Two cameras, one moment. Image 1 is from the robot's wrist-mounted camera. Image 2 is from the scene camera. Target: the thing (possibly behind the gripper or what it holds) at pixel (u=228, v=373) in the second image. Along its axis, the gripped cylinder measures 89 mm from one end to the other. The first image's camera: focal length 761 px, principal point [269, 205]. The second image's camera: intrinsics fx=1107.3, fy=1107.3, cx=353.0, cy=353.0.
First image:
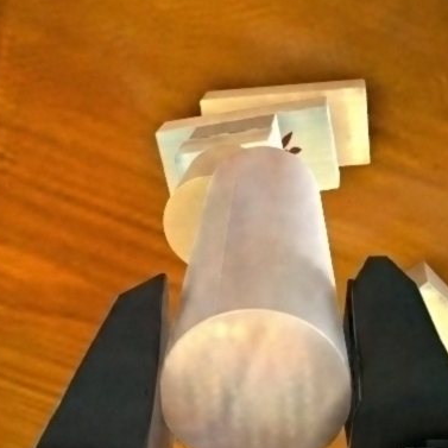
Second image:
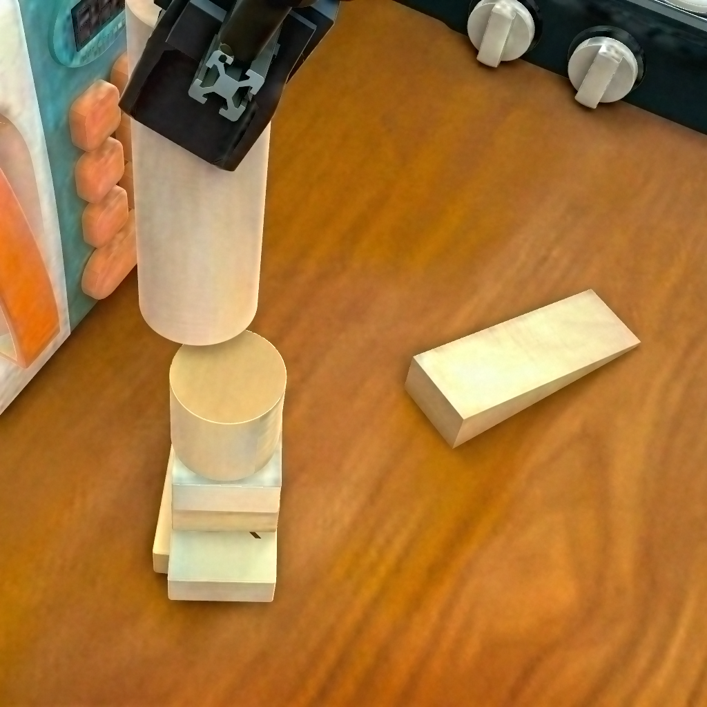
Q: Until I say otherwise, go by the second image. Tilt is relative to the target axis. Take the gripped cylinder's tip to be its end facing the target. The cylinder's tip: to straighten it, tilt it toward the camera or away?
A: Away, by 5°.

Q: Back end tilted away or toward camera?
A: away

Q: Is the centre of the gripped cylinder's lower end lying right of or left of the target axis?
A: left

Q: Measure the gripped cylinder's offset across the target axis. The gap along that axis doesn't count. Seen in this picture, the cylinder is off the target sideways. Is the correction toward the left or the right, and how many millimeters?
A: Toward the right, 8 mm

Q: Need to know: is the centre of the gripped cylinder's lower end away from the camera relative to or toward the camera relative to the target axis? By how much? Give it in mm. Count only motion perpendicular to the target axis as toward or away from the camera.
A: 16 mm away

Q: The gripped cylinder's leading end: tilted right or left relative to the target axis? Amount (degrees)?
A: 0°

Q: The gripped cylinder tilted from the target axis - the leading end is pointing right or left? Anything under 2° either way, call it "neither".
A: neither
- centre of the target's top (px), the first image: [215, 225]
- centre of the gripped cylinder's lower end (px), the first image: [263, 200]
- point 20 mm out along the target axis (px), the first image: [202, 256]
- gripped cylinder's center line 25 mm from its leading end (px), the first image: [261, 236]
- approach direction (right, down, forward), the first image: [0.09, -0.36, 0.93]
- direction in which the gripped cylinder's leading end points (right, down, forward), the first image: [0.01, -0.35, 0.94]
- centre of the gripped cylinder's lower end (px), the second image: [198, 301]
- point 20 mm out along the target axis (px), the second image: [231, 327]
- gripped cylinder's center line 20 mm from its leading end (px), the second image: [199, 245]
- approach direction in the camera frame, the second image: [-0.12, 0.57, 0.81]
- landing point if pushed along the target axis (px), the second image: [198, 321]
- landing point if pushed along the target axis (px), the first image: [266, 189]

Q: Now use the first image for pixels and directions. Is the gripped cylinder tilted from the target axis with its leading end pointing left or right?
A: left

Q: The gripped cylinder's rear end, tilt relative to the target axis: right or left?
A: right
